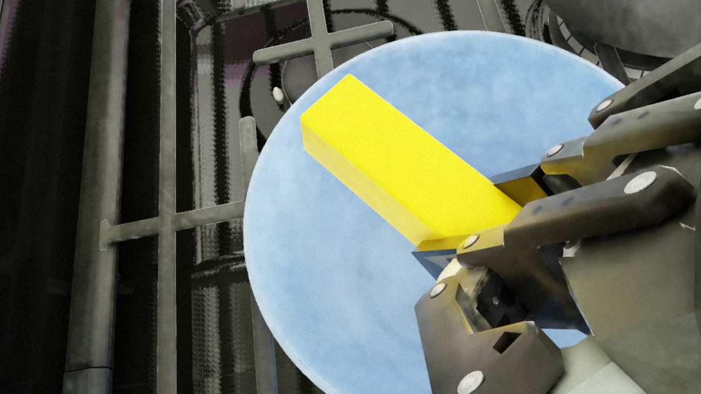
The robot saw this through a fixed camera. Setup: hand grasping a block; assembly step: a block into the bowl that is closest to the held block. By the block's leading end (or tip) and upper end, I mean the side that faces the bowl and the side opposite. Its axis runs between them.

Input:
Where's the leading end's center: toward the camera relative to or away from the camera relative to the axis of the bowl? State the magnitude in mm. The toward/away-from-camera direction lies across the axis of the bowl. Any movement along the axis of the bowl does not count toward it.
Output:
0.1 mm away

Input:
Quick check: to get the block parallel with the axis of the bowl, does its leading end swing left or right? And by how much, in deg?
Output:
8° right

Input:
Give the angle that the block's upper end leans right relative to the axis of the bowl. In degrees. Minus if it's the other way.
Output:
8

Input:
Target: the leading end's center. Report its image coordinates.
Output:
(403, 192)

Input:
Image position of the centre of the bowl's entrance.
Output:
(451, 204)

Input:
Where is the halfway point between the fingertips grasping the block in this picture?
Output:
(466, 239)

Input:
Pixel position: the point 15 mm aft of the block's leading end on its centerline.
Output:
(407, 175)

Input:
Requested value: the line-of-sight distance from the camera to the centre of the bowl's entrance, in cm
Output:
24.1 cm

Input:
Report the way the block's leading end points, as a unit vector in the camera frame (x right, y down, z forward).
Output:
[0.08, 0.44, 0.89]

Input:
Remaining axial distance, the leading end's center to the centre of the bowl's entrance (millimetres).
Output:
13.0 mm

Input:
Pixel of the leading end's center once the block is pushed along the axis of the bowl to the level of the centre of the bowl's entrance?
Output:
(405, 206)
